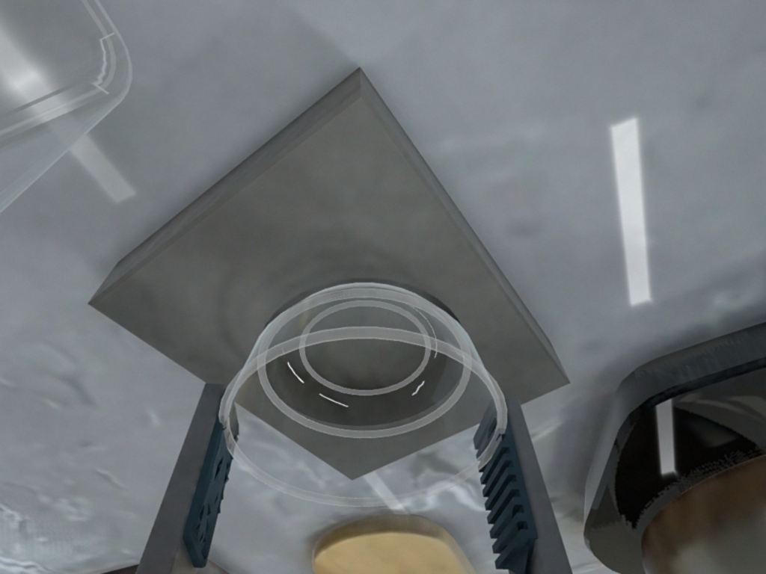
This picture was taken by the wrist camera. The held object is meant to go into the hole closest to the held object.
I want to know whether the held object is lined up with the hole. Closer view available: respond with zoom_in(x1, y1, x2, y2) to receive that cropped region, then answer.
zoom_in(170, 164, 580, 574)
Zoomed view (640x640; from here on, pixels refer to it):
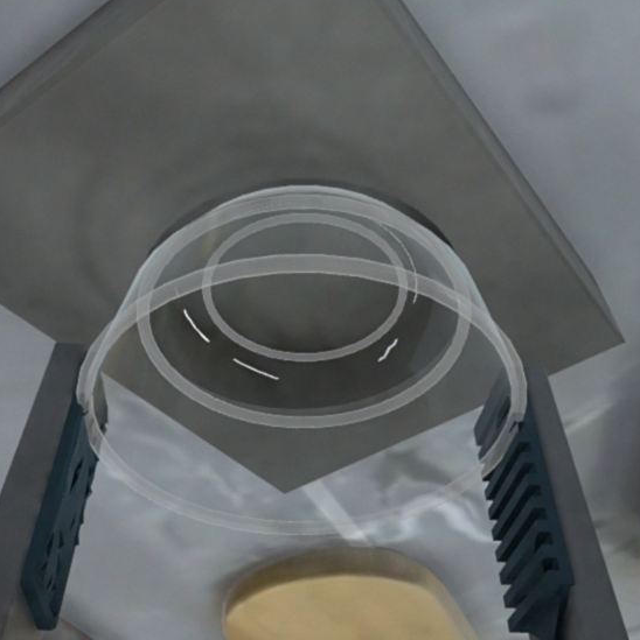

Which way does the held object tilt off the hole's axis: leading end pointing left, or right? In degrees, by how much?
Right, 1 deg

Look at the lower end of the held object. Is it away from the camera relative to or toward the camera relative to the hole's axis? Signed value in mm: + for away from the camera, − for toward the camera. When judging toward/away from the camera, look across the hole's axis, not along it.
-9.4

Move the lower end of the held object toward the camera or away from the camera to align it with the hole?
Away
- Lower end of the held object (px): (305, 287)
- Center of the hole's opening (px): (302, 309)
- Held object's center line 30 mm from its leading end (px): (304, 398)
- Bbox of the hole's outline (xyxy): [136, 178, 464, 408]
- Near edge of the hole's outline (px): (299, 177)
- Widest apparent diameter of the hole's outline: 328 px
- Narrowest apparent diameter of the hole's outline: 230 px
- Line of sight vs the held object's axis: 45 deg
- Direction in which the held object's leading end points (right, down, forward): [-0.02, -0.61, 0.79]
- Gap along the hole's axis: 2.3 mm
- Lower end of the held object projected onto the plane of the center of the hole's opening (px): (305, 280)
